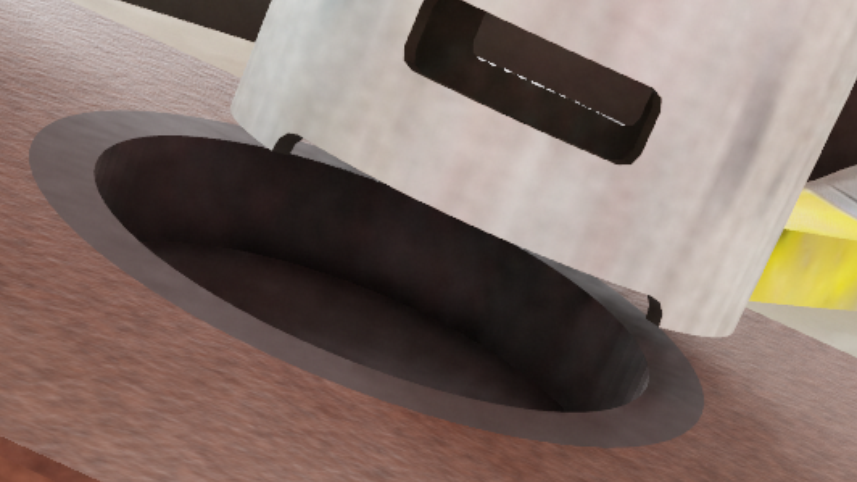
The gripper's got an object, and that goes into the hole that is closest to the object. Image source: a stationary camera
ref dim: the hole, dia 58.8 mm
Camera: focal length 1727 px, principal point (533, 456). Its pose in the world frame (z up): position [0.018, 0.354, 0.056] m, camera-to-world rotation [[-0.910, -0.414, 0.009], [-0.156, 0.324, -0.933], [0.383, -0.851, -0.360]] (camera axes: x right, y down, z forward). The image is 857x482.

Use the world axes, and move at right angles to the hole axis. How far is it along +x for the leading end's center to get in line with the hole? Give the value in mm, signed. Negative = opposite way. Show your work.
Move right ≈ -8.1 mm, along [-0.99, -0.12, 0.00]
Move to the far side ≈ -5.9 mm, along [0.12, -0.99, 0.00]
x: -8.1 × -0.99 + -5.9 × 0.12 = 7.3 mm
So: 7.3
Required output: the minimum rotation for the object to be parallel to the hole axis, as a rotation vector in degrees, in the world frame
[-6, 1, 0]
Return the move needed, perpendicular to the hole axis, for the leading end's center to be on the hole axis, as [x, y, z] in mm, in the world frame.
[7.3, 6.8, 0.0]
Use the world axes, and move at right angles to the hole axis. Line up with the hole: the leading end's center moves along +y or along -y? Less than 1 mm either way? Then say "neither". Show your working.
Move right ≈ -8.1 mm, along [-0.99, -0.12, 0.00]
Move to the far side ≈ -5.9 mm, along [0.12, -0.99, 0.00]
y: -8.1 × -0.12 + -5.9 × -0.99 = 6.8 mm
So: +y
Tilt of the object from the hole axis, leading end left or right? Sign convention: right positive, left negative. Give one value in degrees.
-1
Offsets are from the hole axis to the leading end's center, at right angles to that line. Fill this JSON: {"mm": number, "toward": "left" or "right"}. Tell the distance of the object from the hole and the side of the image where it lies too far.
{"mm": 8.1, "toward": "right"}
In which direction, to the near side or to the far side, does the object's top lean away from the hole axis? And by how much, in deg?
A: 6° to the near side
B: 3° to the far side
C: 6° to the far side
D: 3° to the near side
C
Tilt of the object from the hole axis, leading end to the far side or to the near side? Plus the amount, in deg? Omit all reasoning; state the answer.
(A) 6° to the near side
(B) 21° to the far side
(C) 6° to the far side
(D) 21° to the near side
A
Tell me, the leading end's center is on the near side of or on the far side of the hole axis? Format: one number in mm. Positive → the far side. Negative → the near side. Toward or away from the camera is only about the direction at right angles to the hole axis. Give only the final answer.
5.9
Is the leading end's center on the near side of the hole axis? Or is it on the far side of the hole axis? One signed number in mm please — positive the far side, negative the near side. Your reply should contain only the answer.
5.9
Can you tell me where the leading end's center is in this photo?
(487, 214)
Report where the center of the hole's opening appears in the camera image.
(382, 263)
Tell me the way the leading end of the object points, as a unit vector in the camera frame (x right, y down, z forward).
[-0.41, 0.88, 0.25]
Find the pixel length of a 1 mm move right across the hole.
10.0
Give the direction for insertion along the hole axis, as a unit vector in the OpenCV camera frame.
[-0.38, 0.85, 0.36]
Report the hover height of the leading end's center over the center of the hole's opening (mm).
7.3 mm
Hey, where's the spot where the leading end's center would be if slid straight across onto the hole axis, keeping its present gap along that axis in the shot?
(408, 197)
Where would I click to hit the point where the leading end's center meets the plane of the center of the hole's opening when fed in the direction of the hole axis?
(461, 277)
